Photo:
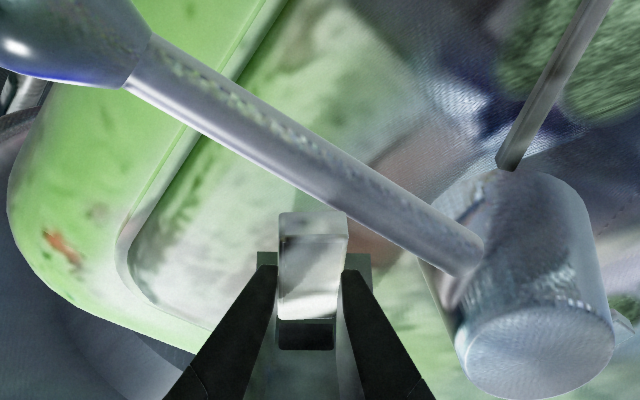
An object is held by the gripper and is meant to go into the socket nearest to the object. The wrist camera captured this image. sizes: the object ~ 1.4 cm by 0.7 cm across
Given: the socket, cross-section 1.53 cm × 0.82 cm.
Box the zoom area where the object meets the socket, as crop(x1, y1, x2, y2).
crop(130, 110, 420, 400)
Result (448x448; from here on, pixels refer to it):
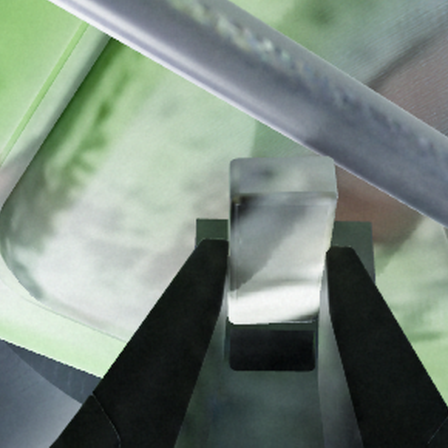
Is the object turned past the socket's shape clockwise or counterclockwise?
counterclockwise
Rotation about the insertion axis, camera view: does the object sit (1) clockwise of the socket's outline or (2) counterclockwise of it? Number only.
2
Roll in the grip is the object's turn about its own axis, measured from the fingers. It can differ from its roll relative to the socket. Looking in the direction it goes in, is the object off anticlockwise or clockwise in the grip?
anticlockwise
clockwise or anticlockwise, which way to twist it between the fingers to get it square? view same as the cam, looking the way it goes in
clockwise
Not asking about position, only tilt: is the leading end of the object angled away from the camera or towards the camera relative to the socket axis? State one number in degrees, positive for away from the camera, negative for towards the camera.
1
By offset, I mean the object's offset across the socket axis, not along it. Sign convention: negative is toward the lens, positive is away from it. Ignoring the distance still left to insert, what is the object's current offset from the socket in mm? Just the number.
-6.1
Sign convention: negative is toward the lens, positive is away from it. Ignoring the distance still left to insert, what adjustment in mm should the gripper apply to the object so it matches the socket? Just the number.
6.1
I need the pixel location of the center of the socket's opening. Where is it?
(272, 350)
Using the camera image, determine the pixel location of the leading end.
(273, 306)
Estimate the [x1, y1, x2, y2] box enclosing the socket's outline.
[228, 329, 315, 371]
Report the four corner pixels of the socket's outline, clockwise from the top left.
(230, 329), (314, 330), (315, 371), (228, 370)
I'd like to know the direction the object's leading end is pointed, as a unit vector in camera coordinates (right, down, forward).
[-0.06, 0.63, 0.77]
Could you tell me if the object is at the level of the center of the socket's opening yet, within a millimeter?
no
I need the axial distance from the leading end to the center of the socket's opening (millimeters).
25.3 mm
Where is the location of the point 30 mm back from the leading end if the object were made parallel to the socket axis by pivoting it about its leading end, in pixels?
(280, 188)
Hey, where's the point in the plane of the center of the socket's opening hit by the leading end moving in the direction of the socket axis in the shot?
(268, 381)
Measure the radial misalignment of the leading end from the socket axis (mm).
6.1 mm
